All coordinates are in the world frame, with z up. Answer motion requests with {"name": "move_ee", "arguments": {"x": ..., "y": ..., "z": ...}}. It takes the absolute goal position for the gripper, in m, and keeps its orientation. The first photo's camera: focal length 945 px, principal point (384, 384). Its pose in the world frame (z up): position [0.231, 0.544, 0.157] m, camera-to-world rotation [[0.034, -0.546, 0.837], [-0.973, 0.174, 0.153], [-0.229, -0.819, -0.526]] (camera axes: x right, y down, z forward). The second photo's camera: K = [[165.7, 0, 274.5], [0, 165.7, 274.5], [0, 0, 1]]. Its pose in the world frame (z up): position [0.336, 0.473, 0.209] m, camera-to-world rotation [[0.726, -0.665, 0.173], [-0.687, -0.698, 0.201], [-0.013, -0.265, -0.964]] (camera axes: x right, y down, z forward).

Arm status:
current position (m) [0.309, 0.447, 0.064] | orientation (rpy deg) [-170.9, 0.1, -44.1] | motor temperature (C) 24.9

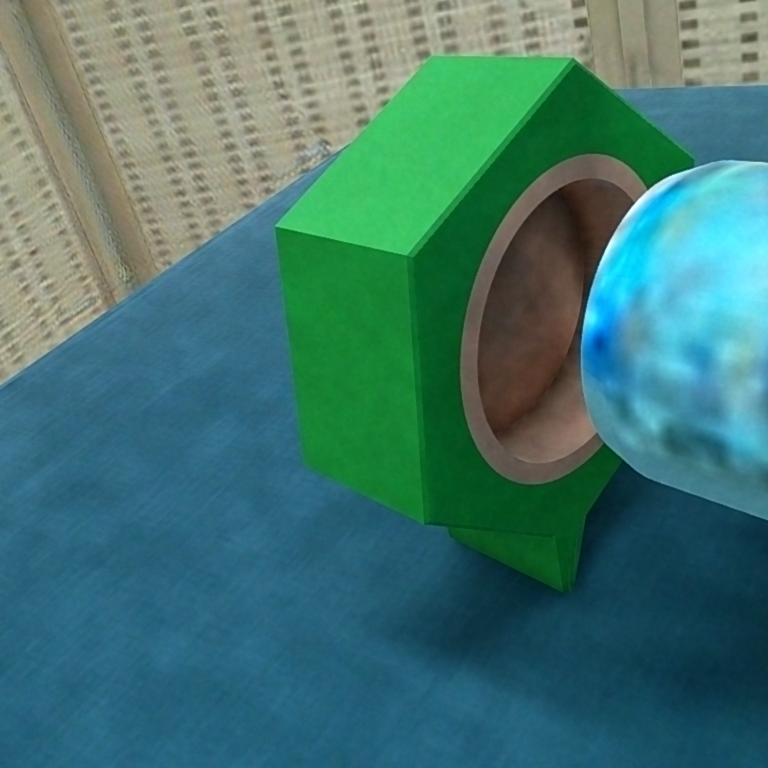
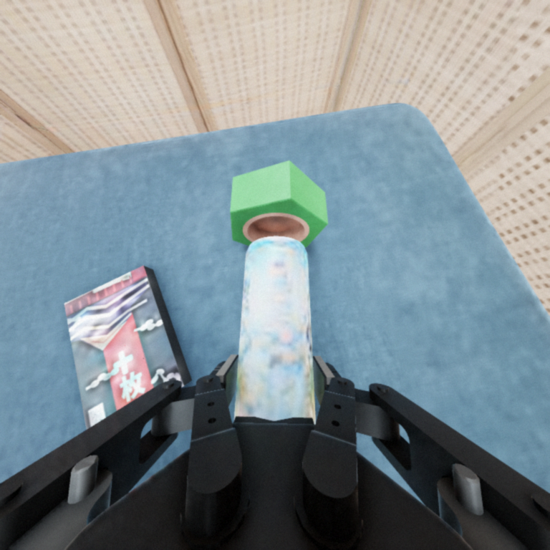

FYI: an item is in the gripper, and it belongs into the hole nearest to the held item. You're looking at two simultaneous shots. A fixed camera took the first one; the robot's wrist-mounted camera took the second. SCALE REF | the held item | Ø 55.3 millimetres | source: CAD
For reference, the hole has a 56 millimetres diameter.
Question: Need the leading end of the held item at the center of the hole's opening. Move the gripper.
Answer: {"name": "move_ee", "arguments": {"x": 0.323, "y": 0.462, "z": 0.058}}
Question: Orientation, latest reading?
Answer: [-170.9, 0.1, -44.1]
